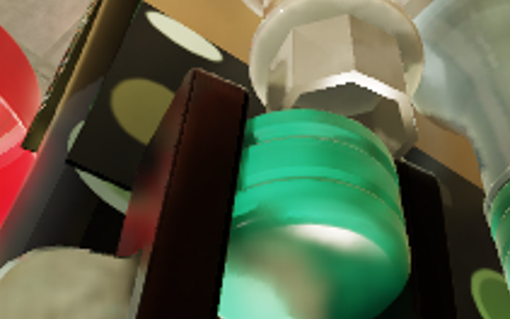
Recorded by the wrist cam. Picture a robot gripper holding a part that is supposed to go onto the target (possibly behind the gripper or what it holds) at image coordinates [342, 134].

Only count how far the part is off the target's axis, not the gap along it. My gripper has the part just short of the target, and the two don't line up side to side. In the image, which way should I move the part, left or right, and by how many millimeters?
Right, 5.9 mm
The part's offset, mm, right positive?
-5.9 mm
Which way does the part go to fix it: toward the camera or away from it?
Toward the camera, 4.8 mm.
